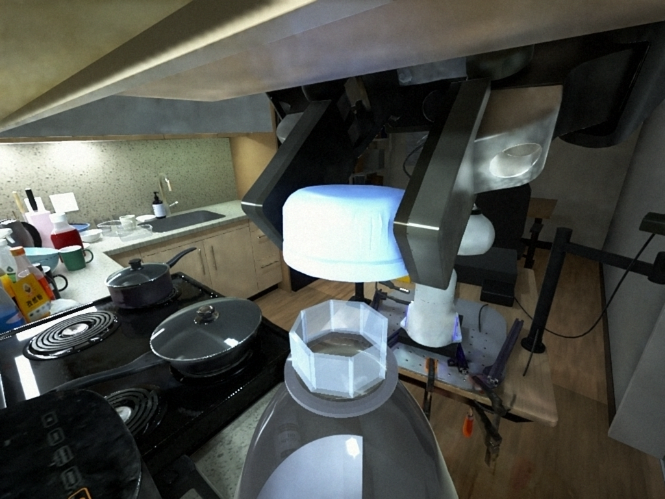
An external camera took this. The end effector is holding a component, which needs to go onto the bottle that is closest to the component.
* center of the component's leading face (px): [352, 254]
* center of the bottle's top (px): [339, 325]
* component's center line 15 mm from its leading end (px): [354, 190]
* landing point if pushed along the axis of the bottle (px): [352, 328]
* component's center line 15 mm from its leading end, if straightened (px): [351, 191]

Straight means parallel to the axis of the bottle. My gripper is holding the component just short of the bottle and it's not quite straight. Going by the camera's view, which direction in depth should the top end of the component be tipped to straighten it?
Toward the camera

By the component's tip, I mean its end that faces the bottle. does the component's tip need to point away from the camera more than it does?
yes

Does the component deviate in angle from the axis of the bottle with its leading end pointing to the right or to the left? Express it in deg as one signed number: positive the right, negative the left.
-3

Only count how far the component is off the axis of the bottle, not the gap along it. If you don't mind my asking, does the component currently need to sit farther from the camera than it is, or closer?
farther

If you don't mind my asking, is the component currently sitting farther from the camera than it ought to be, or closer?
closer
